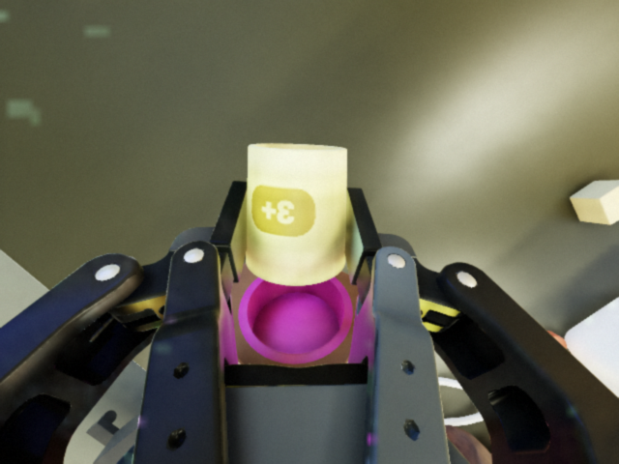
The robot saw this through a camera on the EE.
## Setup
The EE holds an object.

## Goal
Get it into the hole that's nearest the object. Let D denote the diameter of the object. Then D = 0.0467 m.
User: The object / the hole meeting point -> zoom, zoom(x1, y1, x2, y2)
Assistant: zoom(170, 60, 540, 430)
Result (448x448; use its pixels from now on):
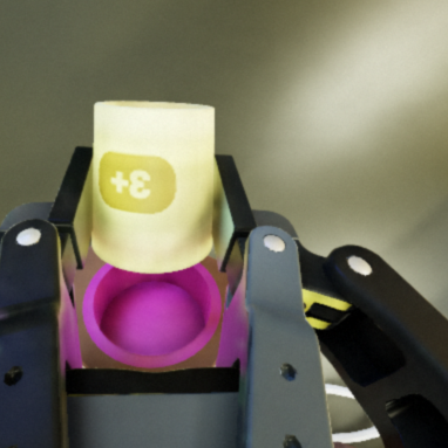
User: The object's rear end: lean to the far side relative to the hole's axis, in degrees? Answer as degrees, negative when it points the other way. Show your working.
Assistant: If it were straight, the object would be seen about 47° from end-on
It's seen about 60° from end-on
Its rear end leans 60 - 47 = 13° to the far side, so its leading end points to the near side
So: 13
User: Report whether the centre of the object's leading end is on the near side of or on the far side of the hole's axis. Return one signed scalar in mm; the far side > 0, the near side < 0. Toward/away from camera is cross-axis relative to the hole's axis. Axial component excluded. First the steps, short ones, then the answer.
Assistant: Leading end at (152, 236), hole at (152, 295)
Gap along the axis ≈ 27.9 mm
Pushed straight in, it lands at (153, 281)
Its miss has a component of 14.1 px to the far side
Scale that way ≈ 1.87 px/mm
Offset = 14.1 / 1.87 = 7.5 mm
So: 7.5
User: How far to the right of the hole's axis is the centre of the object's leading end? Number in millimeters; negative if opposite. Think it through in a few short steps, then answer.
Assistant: Leading end at (152, 236), hole at (152, 295)
Gap along the axis ≈ 27.9 mm
Pushed straight in, it lands at (153, 281)
Its miss has a component of 0.2 px right
Scale that way ≈ 2.26 px/mm
Offset = 0.2 / 2.26 = 0.1 mm
So: 0.1
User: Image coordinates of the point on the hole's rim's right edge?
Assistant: (210, 294)
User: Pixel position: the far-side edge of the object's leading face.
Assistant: (152, 212)
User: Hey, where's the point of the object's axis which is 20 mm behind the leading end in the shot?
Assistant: (153, 188)
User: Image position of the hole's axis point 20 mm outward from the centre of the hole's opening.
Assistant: (152, 264)
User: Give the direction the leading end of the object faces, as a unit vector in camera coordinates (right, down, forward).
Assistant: [-0.04, 0.92, 0.40]
